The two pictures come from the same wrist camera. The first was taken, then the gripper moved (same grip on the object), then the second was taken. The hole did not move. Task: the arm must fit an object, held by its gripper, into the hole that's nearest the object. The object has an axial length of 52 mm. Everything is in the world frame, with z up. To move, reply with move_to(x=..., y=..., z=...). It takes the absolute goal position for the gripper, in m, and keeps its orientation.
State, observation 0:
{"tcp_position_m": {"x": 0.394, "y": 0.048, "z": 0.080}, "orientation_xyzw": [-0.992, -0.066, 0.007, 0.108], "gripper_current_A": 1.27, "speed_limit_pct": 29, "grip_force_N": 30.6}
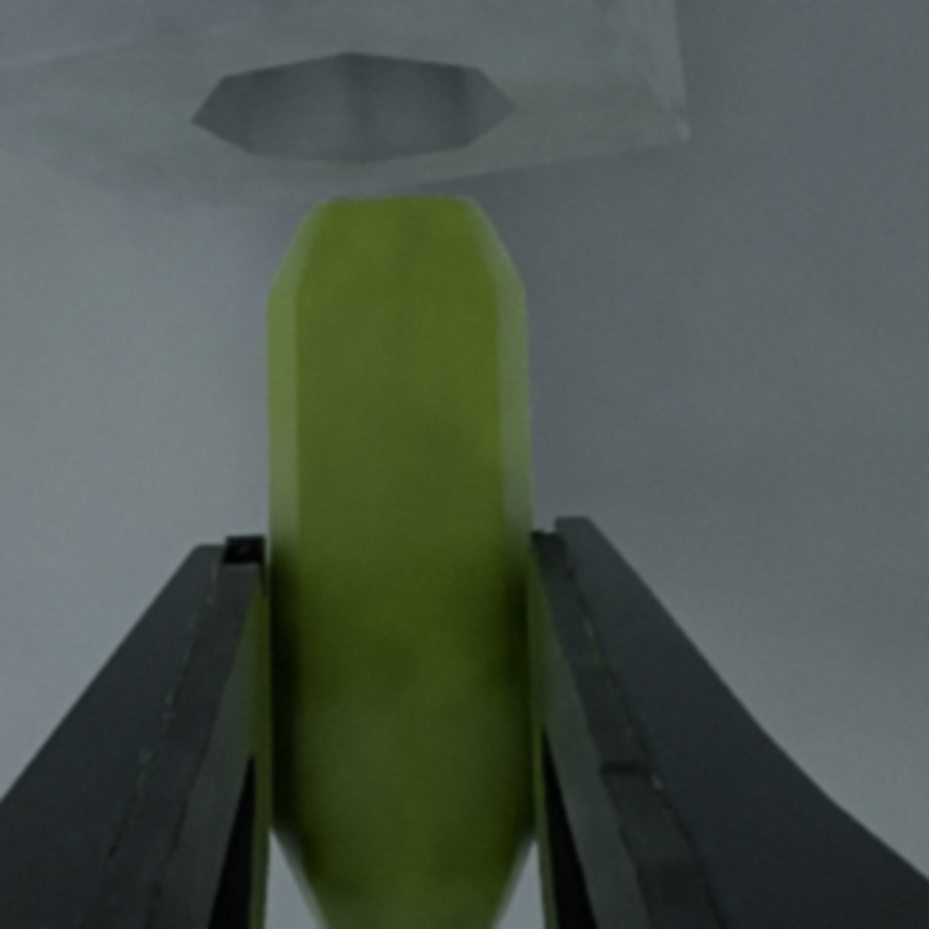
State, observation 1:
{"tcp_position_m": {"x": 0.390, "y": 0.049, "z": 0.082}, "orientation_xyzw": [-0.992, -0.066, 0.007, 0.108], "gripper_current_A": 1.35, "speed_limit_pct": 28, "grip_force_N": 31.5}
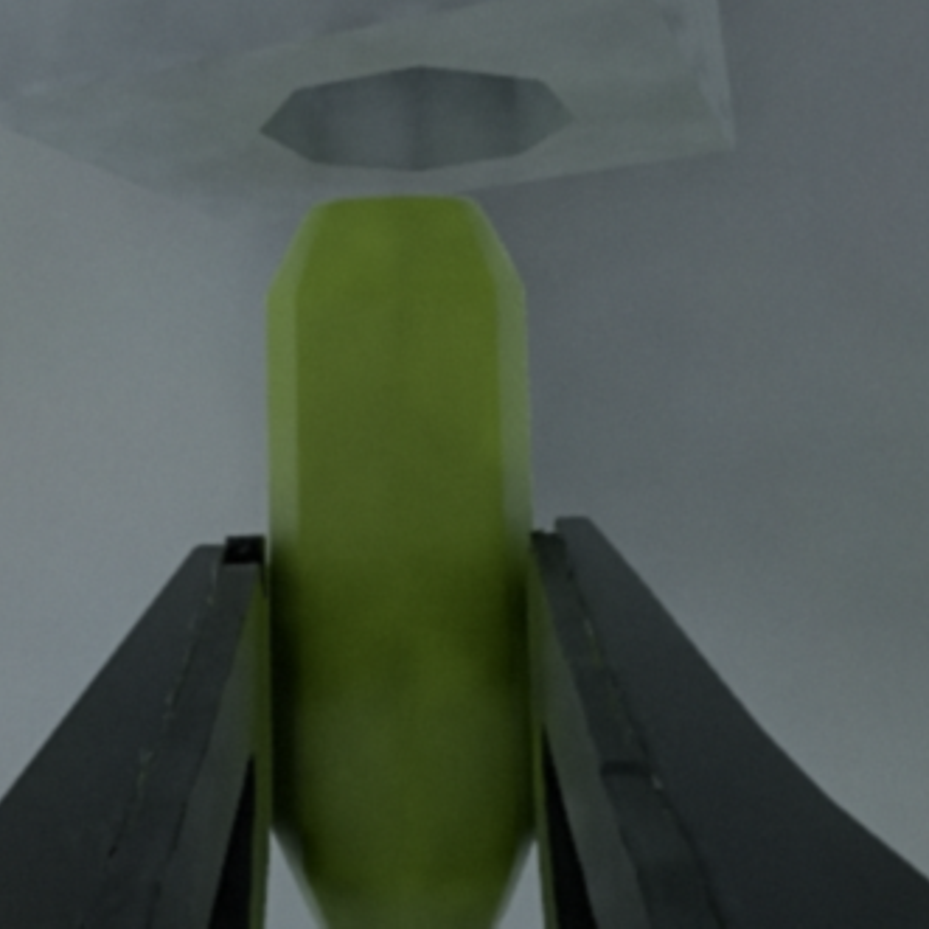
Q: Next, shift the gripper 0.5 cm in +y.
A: move_to(x=0.390, y=0.054, z=0.082)

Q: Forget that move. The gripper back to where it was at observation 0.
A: move_to(x=0.394, y=0.048, z=0.080)
